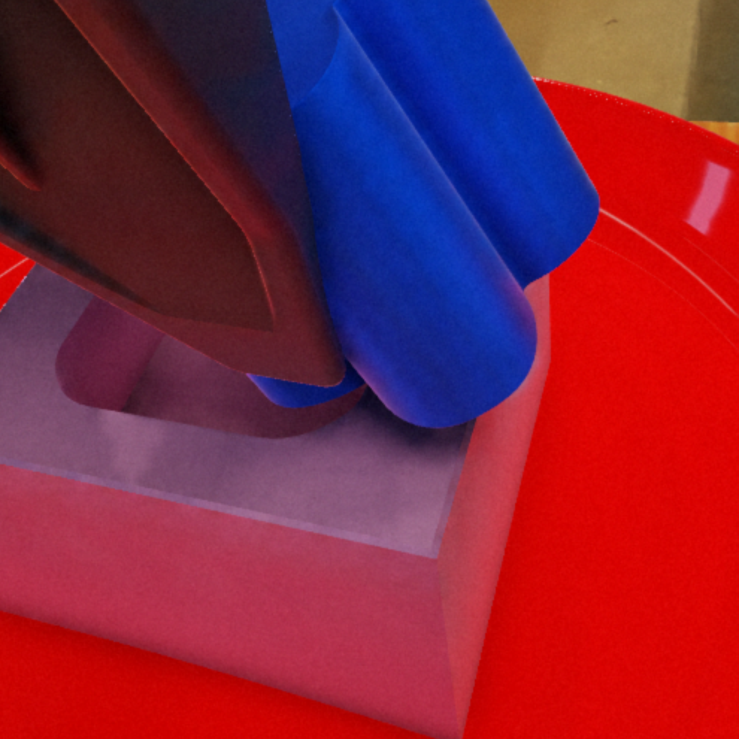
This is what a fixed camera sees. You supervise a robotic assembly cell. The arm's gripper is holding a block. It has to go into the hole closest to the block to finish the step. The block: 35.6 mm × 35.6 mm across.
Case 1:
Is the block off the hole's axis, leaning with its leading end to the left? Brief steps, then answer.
Leading end at [421, 290]
20 mm back along its center line: [331, 167]
If it were straight, that would be at [404, 144]
The difference has a component of 75.3 px to the left
At about 9.82 px/mm, that's 75.3 / 9.82 = 7.7 mm
Its rear end leans asin(7.7 / 20) = 23° that way, so its leading end points to the right
Final answer: no
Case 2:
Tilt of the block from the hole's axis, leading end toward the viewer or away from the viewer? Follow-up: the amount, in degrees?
toward, 2°
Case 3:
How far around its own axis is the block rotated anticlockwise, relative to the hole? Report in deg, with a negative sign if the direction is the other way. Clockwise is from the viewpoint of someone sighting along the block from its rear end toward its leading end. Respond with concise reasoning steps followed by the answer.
Across its leading end, its midline runs from [354, 418] to [479, 176]
Matched to the hole, that would run from [386, 419] to [450, 181]
So it's rolled about 13° clockwise
Final answer: -13
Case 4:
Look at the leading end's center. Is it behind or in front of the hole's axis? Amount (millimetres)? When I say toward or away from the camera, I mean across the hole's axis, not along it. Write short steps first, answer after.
Leading end at [421, 290], hole at [235, 305]
Gap along the axis ≈ 8.9 mm
Pushed straight in, it lands at [427, 346]
Its miss has a component of 73.2 px toward the viewer
Scale that way ≈ 5.45 px/mm
Offset = 73.2 / 5.45 = 13.4 mm
Final answer: in front, 13.4 mm
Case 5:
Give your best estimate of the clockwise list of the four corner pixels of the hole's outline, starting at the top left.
[158, 199], [431, 220], [341, 452], [26, 395]
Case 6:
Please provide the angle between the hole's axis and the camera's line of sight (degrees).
50°
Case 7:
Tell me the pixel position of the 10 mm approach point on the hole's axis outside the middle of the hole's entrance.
[220, 246]
